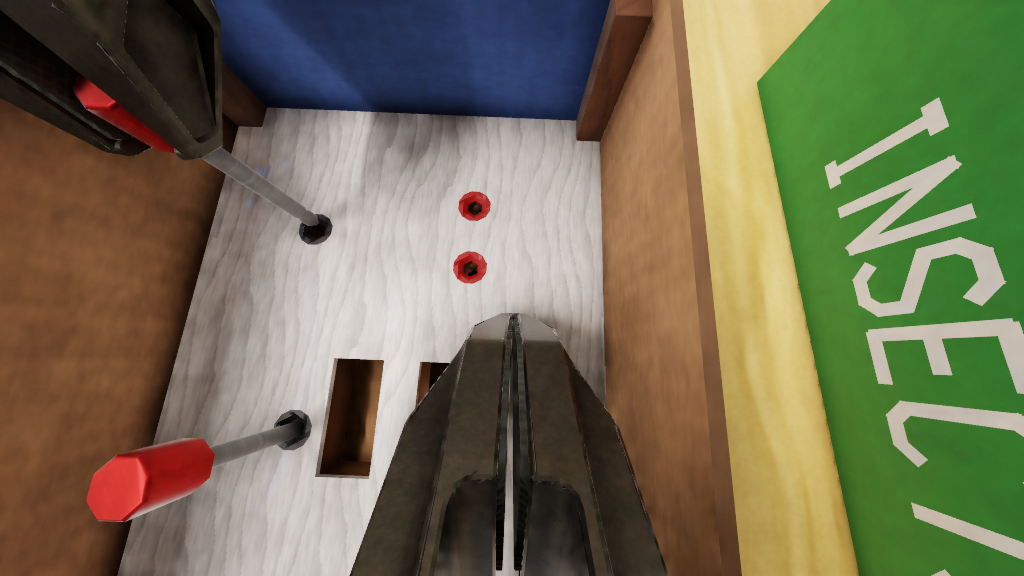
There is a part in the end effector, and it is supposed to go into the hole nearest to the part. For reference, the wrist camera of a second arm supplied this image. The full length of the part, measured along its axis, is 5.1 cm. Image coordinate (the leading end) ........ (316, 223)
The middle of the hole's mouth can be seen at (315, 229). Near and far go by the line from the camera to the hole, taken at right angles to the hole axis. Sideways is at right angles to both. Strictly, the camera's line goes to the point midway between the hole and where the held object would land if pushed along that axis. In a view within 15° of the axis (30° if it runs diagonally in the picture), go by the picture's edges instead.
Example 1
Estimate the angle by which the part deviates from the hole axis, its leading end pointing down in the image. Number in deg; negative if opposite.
-1
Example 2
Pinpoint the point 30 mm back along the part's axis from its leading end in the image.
(229, 165)
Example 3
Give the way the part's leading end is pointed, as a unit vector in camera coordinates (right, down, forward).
[-0.01, 0.20, 0.98]
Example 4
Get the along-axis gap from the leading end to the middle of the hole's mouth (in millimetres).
1 mm
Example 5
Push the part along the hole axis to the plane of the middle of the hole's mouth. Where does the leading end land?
(318, 224)
